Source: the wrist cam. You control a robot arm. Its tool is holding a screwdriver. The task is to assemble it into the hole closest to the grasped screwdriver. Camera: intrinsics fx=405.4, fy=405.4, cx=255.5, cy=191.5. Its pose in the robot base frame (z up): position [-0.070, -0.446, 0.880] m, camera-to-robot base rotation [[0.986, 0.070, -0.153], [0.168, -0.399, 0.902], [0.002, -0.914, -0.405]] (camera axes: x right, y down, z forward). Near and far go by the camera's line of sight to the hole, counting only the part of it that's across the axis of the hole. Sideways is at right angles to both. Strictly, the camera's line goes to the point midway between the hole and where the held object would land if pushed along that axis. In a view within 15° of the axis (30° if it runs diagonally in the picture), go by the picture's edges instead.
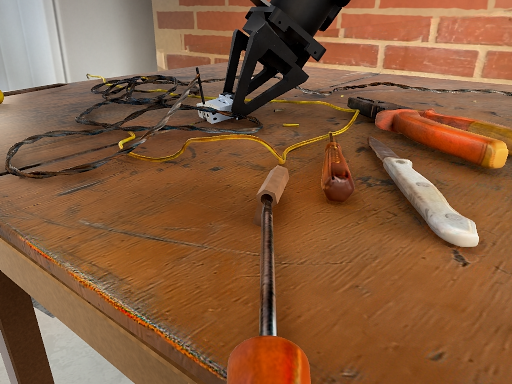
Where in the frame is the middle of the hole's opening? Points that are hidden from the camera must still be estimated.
[266, 199]
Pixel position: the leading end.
[266, 200]
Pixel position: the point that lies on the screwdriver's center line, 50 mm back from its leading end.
[267, 251]
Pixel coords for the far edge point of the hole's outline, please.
[264, 204]
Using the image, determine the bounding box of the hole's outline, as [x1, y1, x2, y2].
[260, 193, 272, 205]
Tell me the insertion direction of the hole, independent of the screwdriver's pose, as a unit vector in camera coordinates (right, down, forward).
[0.24, -0.39, 0.89]
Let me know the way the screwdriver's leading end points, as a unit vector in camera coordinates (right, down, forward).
[0.02, -0.38, 0.92]
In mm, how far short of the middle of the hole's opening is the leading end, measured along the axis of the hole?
0.9 mm
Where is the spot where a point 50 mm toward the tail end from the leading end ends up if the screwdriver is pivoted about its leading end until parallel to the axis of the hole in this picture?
[240, 251]
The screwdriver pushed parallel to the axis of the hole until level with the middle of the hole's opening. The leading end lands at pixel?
[267, 199]
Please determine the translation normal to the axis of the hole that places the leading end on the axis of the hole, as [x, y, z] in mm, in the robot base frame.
[-0.3, 0.0, 0.2]
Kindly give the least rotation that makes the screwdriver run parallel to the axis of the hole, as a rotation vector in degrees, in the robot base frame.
[1, 0, -13]
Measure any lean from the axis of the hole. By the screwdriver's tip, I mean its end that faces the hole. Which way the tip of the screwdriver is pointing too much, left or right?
It points too much to the left.
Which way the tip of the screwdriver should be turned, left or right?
It should be turned to the right.
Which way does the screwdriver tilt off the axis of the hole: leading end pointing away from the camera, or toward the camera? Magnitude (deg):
Away, 6°
